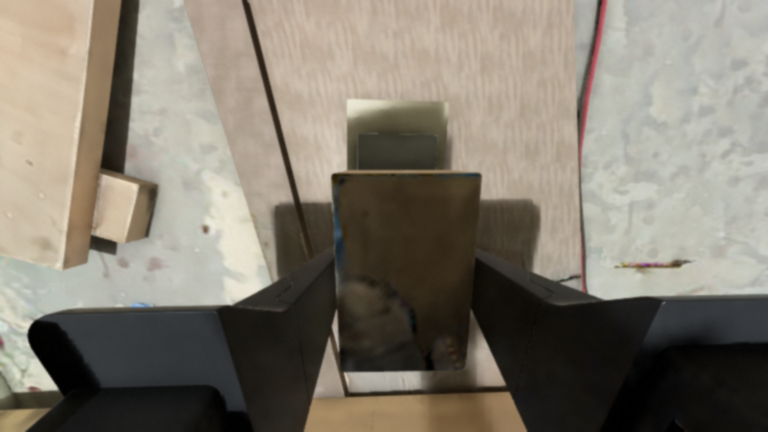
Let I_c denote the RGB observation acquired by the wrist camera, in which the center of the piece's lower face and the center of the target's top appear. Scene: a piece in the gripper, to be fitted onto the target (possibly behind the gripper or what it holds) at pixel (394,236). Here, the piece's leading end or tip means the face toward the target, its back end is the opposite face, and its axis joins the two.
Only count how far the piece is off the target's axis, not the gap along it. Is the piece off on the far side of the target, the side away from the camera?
Yes
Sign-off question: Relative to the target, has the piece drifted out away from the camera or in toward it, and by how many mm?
Out away from the camera, 3.0 mm
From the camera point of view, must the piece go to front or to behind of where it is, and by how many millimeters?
To front, 3.0 mm
